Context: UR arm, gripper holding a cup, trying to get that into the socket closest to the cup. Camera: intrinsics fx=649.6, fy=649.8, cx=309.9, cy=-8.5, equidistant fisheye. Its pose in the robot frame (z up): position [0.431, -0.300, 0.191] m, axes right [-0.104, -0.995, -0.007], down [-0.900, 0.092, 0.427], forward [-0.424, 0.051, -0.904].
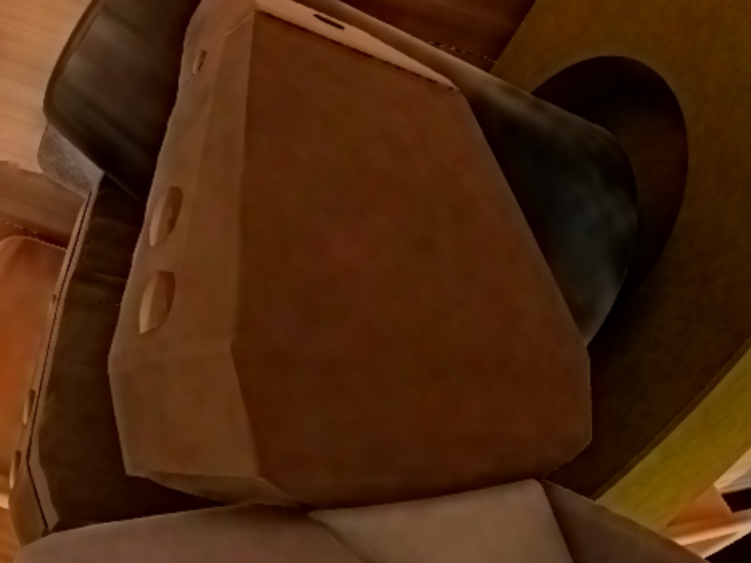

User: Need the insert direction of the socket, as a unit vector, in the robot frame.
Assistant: [-0.63, -0.78, 0.00]

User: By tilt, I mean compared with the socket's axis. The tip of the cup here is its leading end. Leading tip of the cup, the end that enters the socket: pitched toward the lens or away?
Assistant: Toward the lens

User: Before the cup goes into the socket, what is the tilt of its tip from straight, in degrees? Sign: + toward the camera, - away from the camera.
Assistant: +7°

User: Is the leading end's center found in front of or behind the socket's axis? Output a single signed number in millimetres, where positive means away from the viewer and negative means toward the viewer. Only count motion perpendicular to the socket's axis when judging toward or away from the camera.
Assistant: -4.9

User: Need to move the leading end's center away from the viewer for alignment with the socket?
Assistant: yes

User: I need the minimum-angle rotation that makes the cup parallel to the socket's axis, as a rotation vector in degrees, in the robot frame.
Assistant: [6, -5, -1]

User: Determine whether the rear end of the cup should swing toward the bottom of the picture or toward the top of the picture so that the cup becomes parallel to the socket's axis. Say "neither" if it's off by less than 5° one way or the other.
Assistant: neither

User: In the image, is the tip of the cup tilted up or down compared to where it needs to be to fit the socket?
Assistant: down
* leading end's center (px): (515, 264)
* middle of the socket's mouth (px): (558, 193)
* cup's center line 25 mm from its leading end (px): (431, 220)
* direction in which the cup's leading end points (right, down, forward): [0.84, 0.53, 0.10]
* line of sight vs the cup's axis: 57°
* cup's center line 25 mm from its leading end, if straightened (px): (434, 229)
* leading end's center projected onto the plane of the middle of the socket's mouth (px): (533, 272)
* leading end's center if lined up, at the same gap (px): (541, 184)
